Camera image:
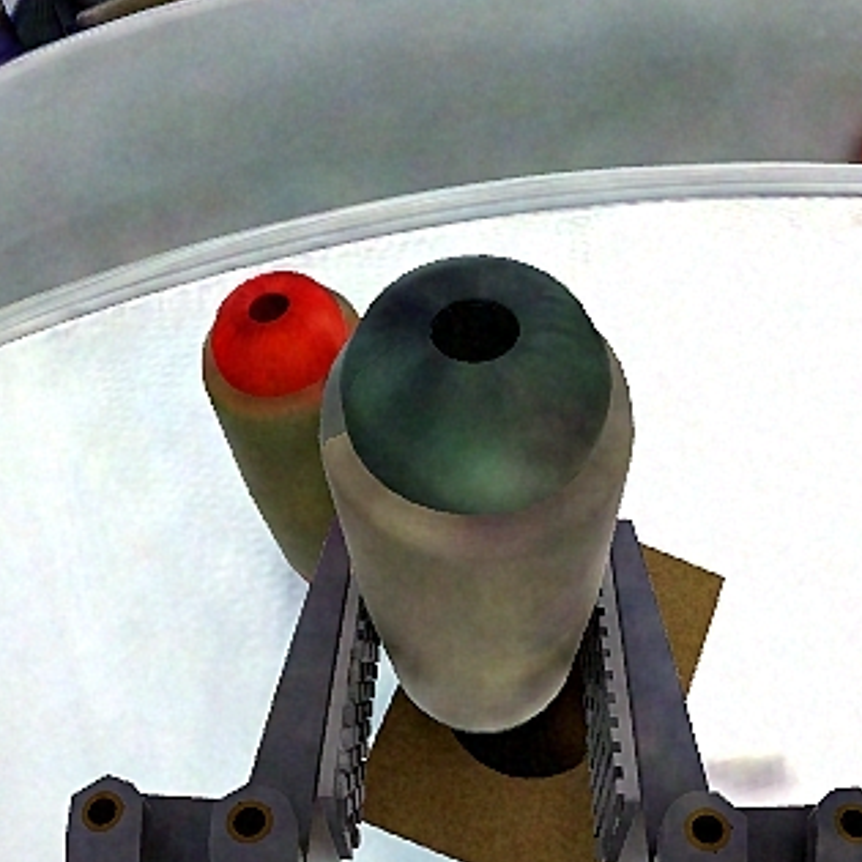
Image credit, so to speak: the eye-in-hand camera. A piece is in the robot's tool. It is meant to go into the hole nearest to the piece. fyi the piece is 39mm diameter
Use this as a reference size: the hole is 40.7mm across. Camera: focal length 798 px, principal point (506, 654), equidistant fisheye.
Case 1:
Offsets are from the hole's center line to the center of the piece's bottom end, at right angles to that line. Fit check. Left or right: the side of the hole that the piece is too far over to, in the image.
Left
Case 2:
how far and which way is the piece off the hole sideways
11.3 mm left
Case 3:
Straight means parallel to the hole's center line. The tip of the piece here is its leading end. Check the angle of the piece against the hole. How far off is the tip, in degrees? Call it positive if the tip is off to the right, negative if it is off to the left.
+2°
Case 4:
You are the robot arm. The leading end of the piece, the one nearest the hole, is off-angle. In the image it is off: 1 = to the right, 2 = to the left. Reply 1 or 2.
1
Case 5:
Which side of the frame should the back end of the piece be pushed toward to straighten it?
Right
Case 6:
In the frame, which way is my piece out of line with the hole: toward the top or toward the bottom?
top
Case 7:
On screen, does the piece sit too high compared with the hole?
Yes
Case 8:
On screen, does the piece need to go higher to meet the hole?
No
